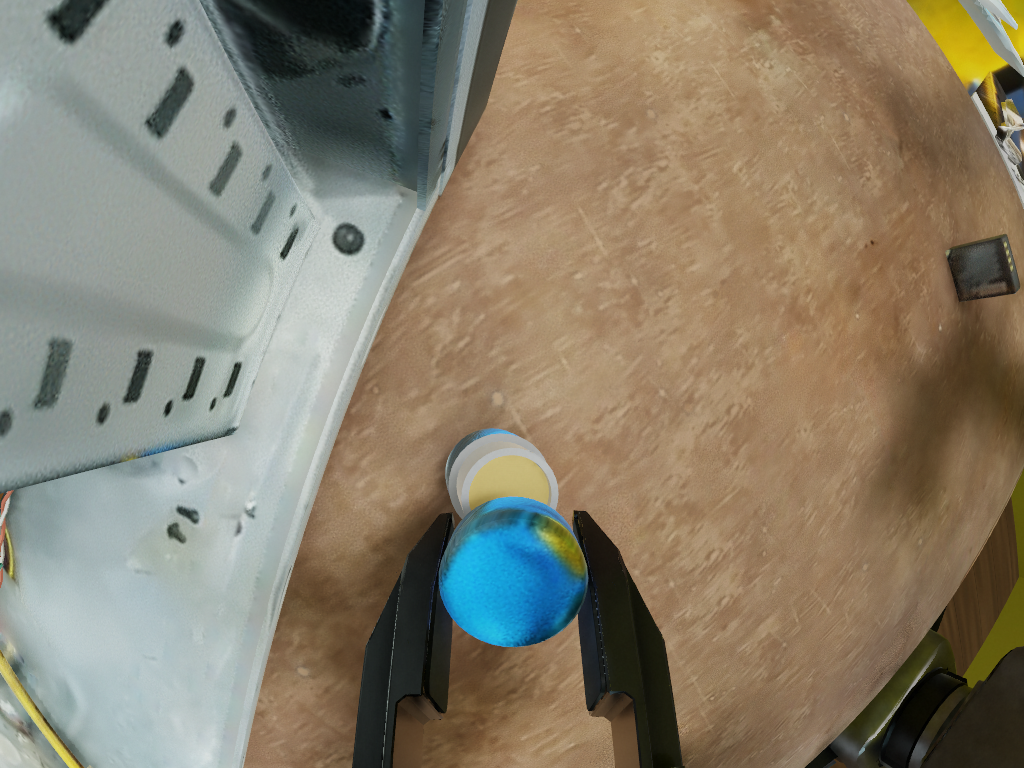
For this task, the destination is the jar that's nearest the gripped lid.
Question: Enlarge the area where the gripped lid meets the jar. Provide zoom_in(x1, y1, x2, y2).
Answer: zoom_in(350, 350, 700, 700)
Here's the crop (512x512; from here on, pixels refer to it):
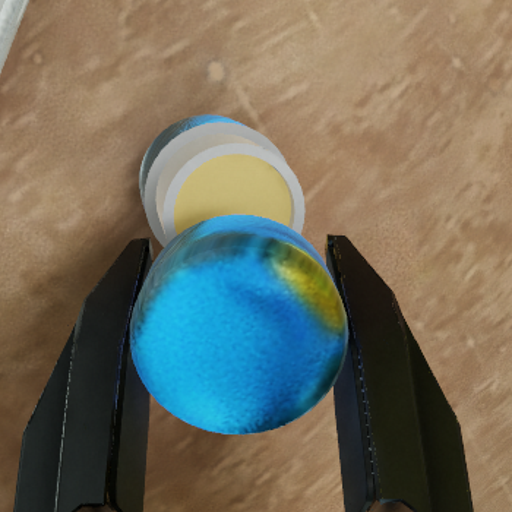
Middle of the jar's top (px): (235, 214)
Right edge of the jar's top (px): (305, 211)
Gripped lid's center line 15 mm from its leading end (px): (239, 336)
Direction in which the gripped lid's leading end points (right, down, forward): [0.00, 0.03, 1.00]
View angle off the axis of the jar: 16°
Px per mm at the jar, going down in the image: 5.2
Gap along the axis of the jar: 12.2 mm
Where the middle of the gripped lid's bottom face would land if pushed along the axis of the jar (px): (226, 285)

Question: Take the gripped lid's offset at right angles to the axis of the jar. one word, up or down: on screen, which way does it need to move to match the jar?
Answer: up

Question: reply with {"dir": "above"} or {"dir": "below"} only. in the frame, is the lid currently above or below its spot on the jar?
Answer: {"dir": "below"}

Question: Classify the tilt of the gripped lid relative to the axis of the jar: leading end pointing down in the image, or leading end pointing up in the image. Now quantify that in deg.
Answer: Down, 1°

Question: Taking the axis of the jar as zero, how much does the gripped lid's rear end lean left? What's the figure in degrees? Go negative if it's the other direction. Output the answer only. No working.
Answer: 11

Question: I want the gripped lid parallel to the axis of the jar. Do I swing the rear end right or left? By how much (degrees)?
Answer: Right, 11°
